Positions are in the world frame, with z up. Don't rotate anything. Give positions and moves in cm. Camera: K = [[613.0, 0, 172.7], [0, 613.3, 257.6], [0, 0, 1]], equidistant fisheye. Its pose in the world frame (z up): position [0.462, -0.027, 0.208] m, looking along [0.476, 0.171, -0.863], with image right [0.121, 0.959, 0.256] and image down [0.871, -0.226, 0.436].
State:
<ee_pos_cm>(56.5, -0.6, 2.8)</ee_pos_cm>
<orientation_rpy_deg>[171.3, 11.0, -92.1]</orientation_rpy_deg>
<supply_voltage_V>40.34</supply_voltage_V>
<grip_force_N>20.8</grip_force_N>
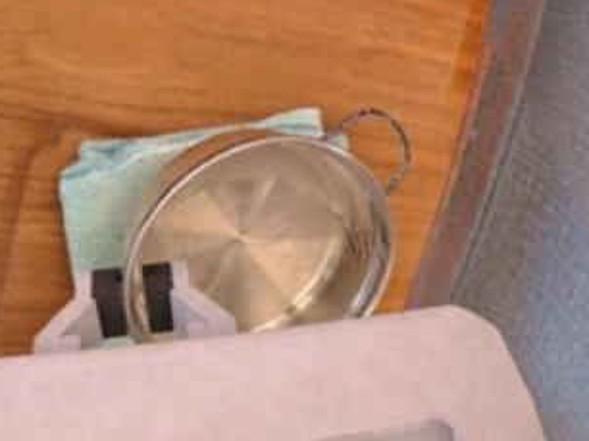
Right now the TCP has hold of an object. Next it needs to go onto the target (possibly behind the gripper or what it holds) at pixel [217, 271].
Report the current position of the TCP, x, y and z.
(56.5, -0.6, 2.8)
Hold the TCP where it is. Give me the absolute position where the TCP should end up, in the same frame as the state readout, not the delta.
(56.5, -0.6, 2.8)
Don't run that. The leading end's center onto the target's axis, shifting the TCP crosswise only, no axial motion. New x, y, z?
(57.9, -1.4, 2.8)
